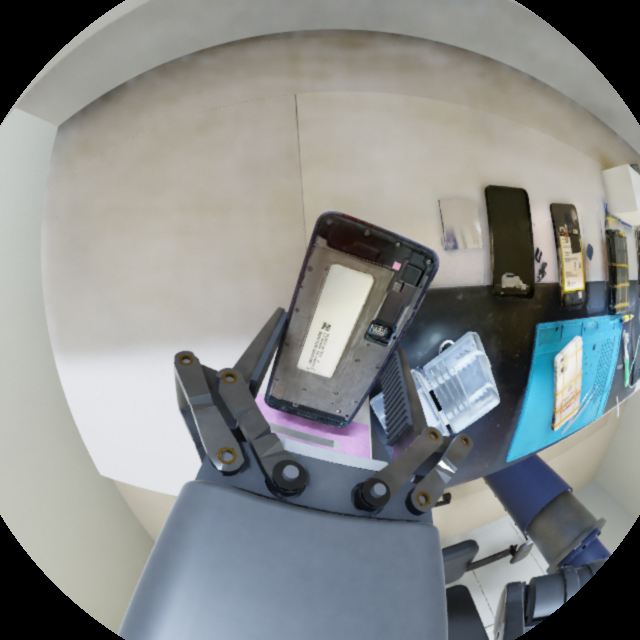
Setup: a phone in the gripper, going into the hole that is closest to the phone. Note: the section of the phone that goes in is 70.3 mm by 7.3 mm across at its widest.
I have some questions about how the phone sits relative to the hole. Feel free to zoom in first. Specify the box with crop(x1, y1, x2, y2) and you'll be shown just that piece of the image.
crop(150, 170, 510, 530)
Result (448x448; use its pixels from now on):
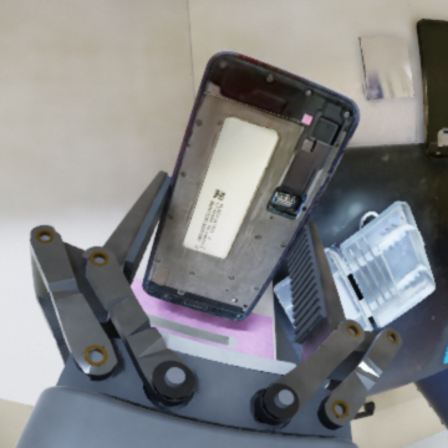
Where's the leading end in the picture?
[193, 306]
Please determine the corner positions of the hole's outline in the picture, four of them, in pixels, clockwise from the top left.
[133, 308], [229, 336], [228, 345], [130, 317]
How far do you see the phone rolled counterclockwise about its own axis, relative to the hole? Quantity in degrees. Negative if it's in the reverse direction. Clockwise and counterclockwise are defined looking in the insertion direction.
-1
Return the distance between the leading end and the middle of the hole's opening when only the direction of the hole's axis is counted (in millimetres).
25.4 mm
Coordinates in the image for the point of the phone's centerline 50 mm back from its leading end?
[217, 251]
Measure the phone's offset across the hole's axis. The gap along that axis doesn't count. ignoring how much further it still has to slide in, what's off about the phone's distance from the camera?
it's too far
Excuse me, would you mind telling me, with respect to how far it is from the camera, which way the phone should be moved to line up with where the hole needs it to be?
Nearer the camera
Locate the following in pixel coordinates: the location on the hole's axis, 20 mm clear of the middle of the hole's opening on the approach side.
[188, 312]
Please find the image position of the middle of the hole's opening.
[180, 328]
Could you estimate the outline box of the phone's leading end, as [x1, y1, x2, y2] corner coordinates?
[145, 287, 238, 323]
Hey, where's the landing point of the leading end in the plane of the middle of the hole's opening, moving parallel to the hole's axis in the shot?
[182, 327]
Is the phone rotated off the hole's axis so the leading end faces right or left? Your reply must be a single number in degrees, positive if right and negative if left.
0
